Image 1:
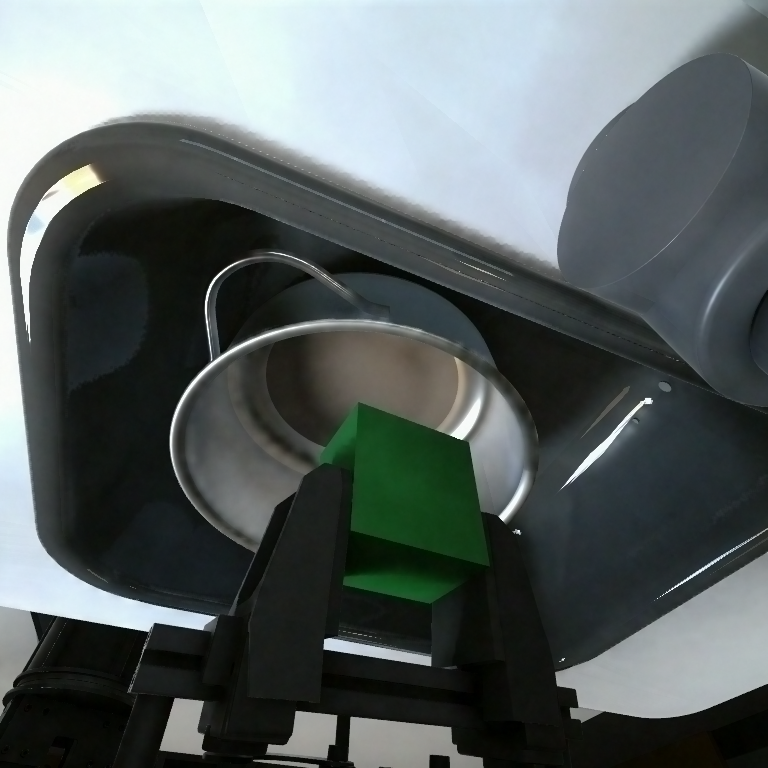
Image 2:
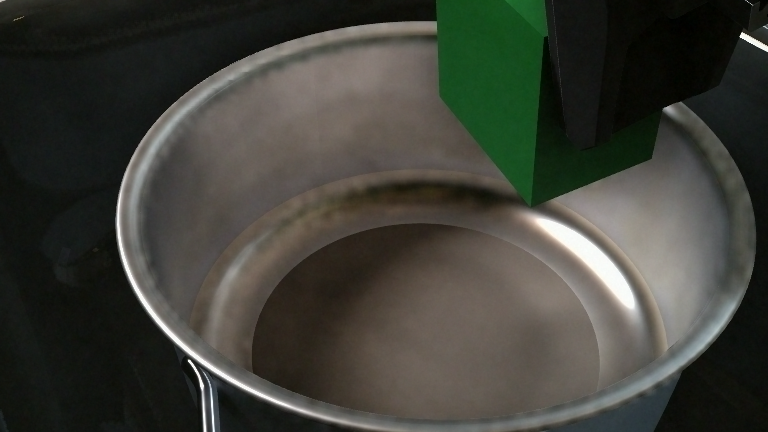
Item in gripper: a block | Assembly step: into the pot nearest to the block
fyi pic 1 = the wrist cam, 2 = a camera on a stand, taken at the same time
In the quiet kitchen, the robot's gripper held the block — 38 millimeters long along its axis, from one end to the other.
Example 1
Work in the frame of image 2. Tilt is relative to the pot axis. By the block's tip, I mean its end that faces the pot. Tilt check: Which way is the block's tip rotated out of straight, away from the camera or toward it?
The tip is rotated 6° away from the camera.

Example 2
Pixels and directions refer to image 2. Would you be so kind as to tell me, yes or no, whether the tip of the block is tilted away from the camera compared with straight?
Yes

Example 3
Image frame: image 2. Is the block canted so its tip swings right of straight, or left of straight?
Right

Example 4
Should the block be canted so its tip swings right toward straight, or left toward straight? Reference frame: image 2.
Left

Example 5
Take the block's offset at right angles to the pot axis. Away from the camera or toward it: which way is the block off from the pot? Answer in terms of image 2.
away

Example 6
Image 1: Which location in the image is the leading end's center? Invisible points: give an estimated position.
(393, 448)

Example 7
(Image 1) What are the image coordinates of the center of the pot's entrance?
(355, 479)

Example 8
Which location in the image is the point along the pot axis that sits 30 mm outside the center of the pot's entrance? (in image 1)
(349, 560)

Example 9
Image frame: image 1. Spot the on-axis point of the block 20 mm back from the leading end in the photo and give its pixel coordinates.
(394, 507)

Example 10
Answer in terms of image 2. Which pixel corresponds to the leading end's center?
(540, 126)

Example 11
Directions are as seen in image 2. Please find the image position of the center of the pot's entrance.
(431, 170)

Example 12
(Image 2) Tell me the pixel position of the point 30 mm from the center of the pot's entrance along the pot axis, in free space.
(436, 35)

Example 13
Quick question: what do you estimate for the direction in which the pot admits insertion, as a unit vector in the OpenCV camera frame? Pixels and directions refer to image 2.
[0.01, 0.75, 0.67]

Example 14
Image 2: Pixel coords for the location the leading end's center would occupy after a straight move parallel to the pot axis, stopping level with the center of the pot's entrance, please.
(537, 146)

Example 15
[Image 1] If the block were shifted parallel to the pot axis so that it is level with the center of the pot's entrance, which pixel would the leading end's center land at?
(393, 436)

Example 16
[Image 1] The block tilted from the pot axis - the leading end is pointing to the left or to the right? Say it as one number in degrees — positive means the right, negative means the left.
0

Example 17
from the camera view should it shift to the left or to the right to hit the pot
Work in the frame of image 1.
to the left

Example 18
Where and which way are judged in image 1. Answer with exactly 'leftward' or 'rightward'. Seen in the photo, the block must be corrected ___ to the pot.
leftward
